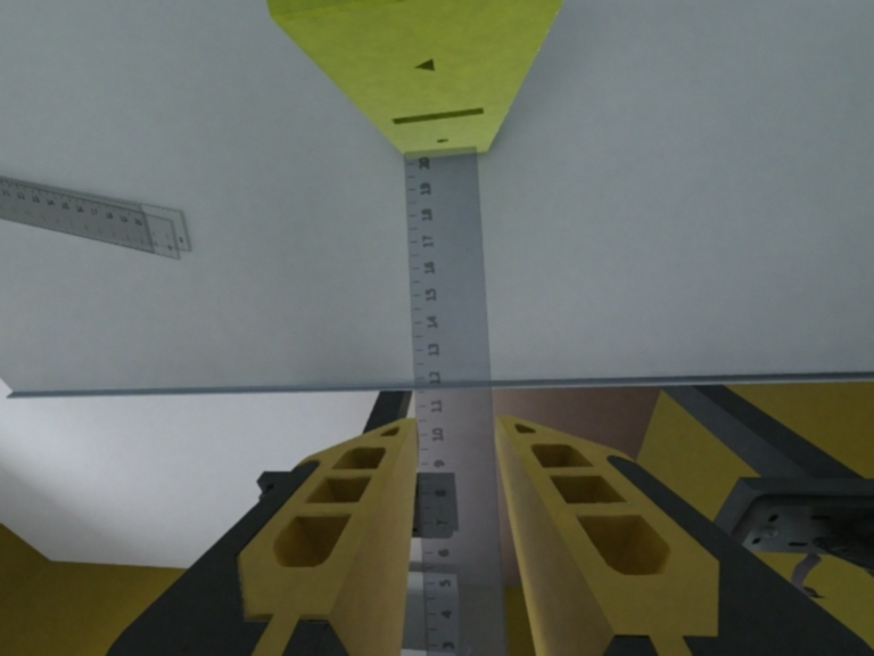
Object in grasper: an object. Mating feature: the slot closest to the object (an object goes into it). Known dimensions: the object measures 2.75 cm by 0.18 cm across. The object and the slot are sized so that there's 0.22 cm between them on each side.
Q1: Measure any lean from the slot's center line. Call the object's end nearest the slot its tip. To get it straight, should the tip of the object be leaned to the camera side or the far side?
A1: Lean it 28° to the camera side.
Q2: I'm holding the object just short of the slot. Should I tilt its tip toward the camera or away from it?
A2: Toward the camera.
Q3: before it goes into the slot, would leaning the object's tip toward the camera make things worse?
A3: no
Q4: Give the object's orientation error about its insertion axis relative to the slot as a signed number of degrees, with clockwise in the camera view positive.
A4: 3°
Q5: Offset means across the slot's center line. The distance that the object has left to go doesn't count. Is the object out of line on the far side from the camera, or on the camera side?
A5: On the far side from the camera, 4.6 mm.
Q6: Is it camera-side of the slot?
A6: No.
